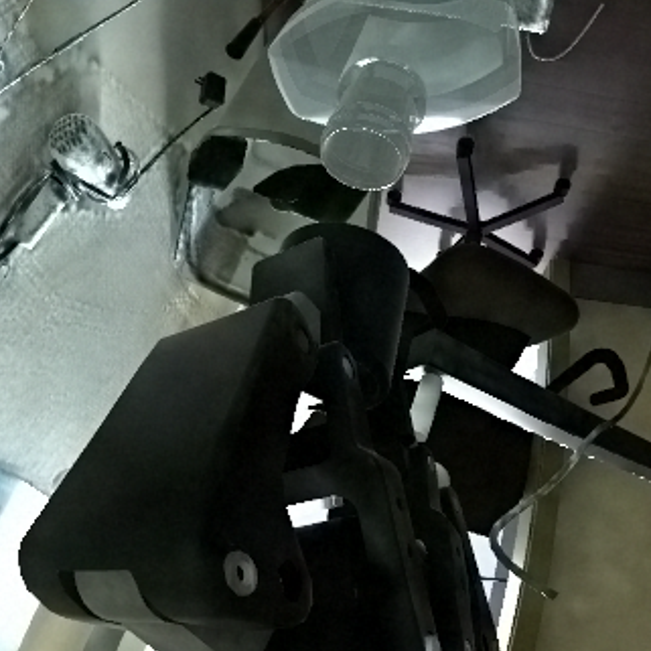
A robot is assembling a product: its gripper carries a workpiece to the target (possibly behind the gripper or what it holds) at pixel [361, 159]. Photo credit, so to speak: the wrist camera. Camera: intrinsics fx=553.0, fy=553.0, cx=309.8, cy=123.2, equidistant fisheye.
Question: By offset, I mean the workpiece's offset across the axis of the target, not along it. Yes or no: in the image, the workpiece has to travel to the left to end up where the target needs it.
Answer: Yes
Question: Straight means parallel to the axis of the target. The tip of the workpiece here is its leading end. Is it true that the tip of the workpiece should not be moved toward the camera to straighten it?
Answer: No
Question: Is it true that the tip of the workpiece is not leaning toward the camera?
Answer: Yes
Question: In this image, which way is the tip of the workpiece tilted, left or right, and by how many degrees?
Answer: Left, 2.4 degrees
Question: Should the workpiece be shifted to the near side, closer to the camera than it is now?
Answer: No
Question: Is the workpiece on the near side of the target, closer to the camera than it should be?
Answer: Yes
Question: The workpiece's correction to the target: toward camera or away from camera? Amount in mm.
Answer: Away from camera, 9.3 mm.
